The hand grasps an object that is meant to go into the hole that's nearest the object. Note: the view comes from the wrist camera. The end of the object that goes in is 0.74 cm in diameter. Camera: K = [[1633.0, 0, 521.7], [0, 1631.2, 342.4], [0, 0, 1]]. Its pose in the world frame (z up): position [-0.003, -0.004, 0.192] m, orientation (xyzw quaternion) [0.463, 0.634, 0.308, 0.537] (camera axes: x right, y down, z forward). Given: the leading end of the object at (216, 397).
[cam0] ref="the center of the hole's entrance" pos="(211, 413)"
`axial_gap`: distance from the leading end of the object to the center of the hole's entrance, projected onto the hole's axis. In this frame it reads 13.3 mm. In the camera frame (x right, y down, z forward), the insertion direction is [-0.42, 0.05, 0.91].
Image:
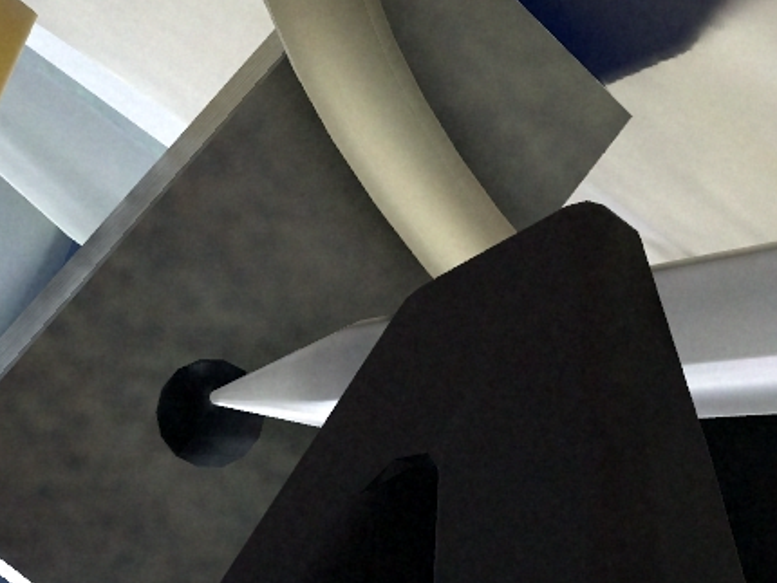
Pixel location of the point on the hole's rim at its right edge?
(265, 413)
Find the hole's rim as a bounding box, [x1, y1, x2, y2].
[157, 359, 263, 467]
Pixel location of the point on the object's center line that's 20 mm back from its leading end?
(372, 377)
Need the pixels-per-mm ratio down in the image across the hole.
12.6
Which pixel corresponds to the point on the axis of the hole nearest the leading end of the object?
(256, 411)
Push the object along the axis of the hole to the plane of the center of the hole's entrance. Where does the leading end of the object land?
(174, 400)
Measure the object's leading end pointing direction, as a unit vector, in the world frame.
[0.76, -0.63, 0.15]
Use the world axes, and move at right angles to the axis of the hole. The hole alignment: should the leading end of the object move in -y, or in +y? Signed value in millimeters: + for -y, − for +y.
-3
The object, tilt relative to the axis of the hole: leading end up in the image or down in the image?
down
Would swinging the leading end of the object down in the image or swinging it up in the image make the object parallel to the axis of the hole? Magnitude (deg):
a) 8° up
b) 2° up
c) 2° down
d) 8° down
b
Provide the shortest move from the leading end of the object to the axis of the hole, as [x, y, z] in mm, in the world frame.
[1.4, 2.7, -0.4]
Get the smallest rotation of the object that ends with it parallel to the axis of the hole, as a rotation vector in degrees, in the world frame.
[4, 7, 12]
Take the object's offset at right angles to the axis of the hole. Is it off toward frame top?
Yes
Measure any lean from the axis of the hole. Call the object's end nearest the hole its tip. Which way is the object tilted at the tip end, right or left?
Left
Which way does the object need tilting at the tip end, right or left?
Right
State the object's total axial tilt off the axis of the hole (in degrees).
14
